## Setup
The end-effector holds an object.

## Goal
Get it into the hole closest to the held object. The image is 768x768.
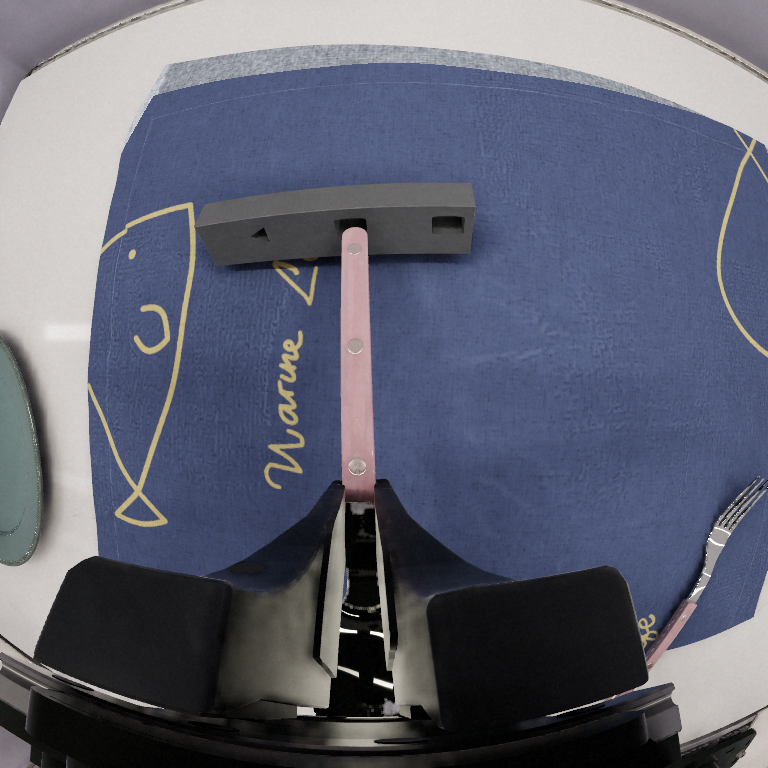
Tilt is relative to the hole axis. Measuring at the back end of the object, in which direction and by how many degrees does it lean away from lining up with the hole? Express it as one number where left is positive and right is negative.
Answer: -6°
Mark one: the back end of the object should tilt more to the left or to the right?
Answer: left
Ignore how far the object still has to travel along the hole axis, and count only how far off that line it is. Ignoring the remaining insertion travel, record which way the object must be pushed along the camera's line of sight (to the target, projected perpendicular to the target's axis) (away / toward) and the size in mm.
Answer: Away, 6.4 mm
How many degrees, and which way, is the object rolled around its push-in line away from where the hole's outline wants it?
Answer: 6° clockwise.
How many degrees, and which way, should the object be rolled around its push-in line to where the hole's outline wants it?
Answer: 6° counterclockwise.
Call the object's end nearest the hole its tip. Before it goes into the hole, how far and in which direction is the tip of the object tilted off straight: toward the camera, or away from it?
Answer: 7° toward the camera
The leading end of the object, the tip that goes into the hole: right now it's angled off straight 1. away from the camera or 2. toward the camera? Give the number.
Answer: 2
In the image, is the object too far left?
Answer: No
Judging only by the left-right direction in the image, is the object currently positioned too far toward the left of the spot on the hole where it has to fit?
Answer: No
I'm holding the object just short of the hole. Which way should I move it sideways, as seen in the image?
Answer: Left.
